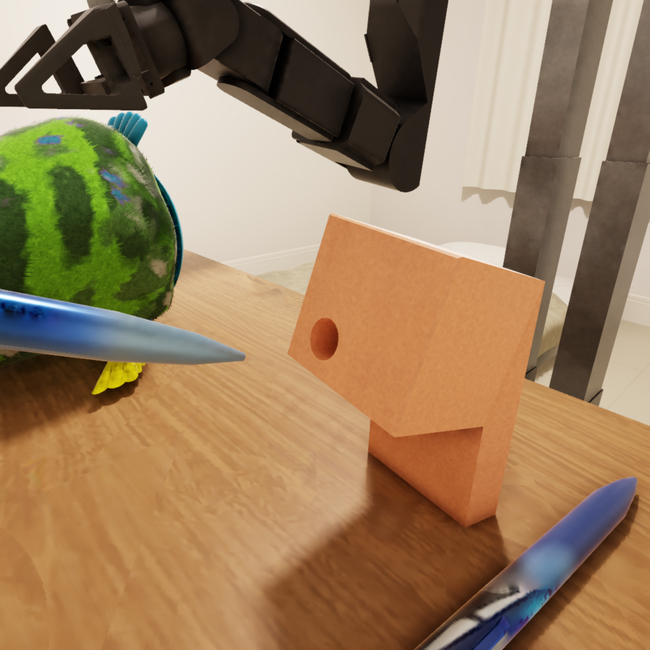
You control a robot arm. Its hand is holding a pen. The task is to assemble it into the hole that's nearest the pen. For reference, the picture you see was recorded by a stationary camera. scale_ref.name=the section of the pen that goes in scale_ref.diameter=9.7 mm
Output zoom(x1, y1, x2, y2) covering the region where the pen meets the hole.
zoom(90, 170, 430, 510)
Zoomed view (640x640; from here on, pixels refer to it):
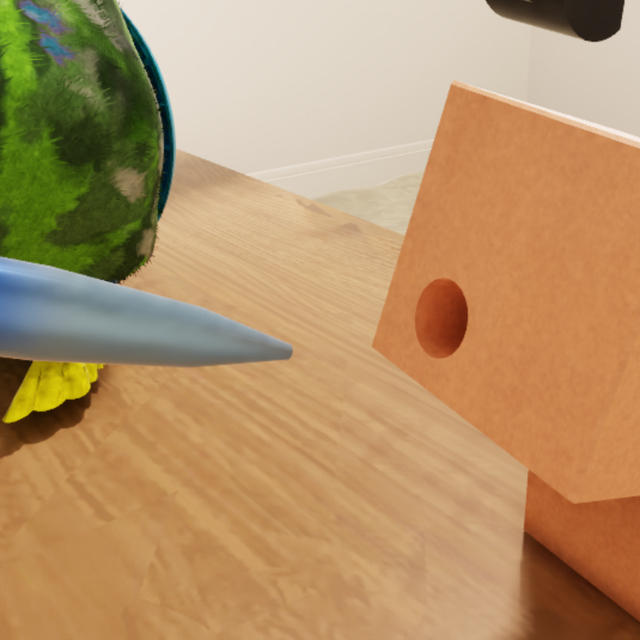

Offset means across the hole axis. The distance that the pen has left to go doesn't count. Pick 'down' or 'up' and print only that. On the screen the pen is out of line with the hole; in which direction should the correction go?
up

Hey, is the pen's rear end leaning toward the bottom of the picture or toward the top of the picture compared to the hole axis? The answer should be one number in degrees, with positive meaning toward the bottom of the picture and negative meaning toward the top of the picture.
-6

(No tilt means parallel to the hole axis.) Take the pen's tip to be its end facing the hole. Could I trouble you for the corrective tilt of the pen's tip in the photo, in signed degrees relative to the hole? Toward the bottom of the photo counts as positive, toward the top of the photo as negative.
-6°

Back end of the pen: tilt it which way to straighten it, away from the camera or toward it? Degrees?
Away from the camera, 2°

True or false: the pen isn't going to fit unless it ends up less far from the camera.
False

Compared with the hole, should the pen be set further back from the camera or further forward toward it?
Further back

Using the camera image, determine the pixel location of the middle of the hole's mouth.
(440, 318)

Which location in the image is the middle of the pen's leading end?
(288, 351)

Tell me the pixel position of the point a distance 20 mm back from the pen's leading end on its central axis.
(135, 328)

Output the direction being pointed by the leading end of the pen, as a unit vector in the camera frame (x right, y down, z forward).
[0.73, 0.17, 0.67]

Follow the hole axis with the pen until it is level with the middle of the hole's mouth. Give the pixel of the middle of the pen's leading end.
(460, 357)
